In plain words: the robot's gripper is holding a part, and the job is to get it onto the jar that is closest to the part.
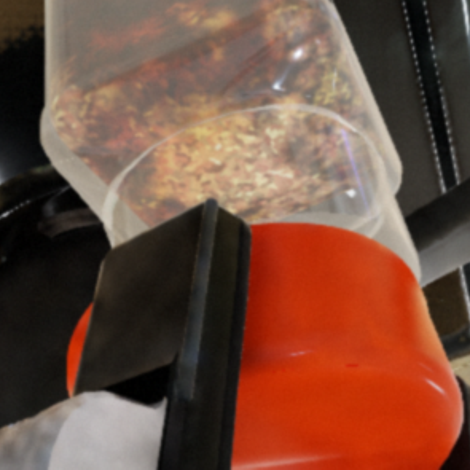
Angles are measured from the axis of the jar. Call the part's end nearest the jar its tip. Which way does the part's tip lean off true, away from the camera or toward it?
Away
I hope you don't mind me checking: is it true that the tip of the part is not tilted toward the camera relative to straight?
Yes
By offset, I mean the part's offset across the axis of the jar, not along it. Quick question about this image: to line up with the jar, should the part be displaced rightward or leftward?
It should be displaced rightward.
